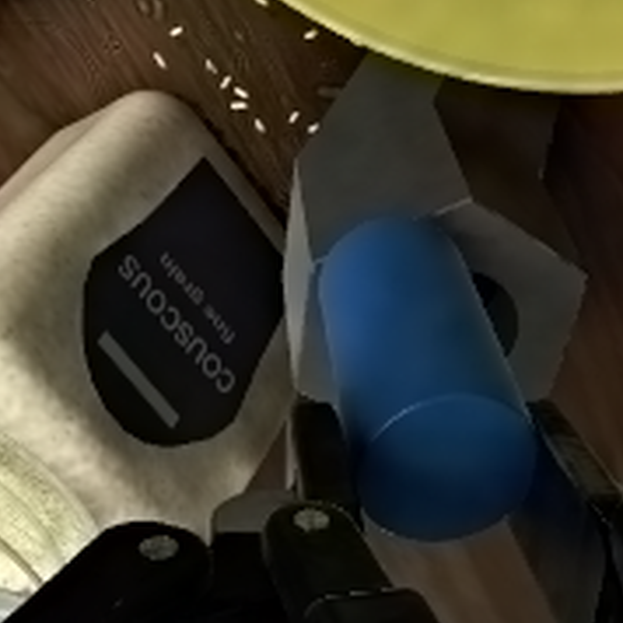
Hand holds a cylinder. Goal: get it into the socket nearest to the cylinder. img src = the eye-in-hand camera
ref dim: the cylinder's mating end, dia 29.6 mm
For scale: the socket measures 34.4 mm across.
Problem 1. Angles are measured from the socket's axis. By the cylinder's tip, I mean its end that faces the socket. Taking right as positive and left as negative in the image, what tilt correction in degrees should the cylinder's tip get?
2°

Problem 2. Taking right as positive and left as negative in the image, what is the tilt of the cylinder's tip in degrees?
-2°

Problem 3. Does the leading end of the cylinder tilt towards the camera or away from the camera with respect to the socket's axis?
away

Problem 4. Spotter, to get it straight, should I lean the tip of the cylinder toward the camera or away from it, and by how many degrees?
Toward the camera, 7°

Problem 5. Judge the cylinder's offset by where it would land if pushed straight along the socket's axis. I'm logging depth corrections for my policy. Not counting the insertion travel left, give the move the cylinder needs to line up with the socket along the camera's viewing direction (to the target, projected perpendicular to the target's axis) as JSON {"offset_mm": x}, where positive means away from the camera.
{"offset_mm": 19}

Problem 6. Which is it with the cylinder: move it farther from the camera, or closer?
Move it farther from the camera, 19 mm.
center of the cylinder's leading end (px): (391, 281)
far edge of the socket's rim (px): (454, 392)
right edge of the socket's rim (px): (518, 314)
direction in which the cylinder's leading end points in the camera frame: [0.00, -0.54, 0.84]
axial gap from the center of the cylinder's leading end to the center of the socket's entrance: 2 mm
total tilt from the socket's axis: 7°
